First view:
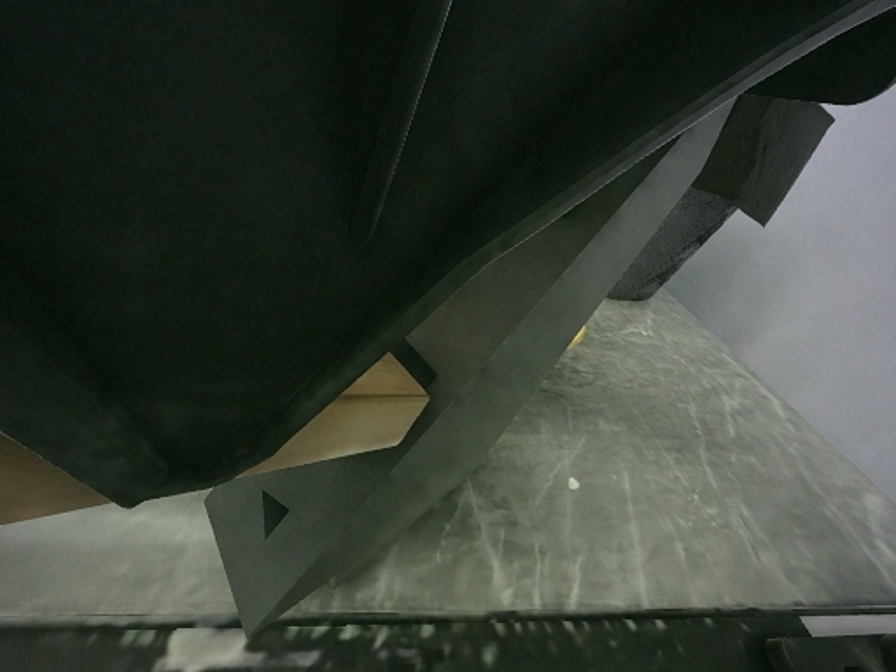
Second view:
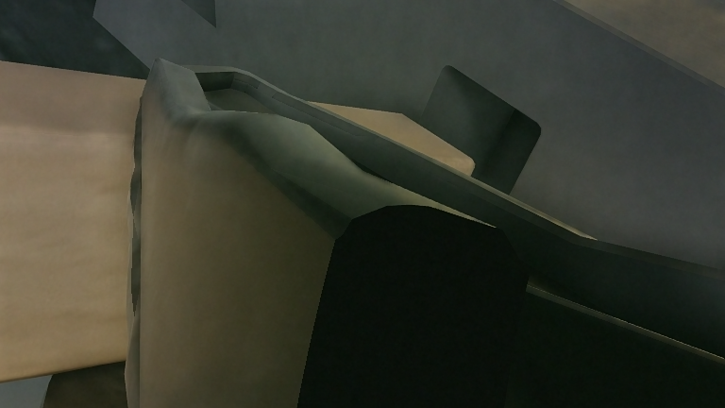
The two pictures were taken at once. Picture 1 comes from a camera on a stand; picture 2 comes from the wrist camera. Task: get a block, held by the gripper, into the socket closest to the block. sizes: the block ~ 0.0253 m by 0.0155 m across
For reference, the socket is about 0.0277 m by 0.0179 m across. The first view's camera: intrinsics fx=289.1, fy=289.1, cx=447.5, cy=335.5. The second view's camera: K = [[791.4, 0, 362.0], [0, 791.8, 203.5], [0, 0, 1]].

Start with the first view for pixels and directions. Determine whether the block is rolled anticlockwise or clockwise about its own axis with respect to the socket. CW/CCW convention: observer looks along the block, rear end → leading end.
anticlockwise
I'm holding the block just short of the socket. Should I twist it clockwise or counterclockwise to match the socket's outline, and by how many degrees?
Clockwise, 4 degrees.
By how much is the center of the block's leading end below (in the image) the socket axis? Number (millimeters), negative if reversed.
6
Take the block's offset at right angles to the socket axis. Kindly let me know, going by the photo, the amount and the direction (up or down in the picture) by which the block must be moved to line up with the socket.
Up, 6 mm
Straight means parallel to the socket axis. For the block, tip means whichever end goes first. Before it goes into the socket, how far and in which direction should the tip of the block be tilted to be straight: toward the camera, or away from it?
7° away from the camera
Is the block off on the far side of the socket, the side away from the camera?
No
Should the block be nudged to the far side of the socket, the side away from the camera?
Yes
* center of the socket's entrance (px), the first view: (388, 364)
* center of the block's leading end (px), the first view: (388, 388)
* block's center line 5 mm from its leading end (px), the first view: (373, 387)
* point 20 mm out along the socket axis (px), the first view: (331, 359)
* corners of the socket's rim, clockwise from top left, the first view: (380, 310), (438, 375), (397, 424), (346, 355)
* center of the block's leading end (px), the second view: (404, 214)
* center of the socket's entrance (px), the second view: (451, 179)
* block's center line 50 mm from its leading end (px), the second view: (78, 220)
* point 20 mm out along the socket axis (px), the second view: (356, 195)
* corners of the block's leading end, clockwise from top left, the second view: (401, 111), (480, 161), (406, 317), (338, 259)
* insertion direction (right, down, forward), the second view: [0.67, -0.12, 0.73]
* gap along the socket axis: 4 mm
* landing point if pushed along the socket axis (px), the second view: (421, 210)
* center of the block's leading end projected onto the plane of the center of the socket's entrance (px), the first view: (397, 387)
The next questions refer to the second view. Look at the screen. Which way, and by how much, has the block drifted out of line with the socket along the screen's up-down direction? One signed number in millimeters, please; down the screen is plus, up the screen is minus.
+4 mm
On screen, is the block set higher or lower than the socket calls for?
lower
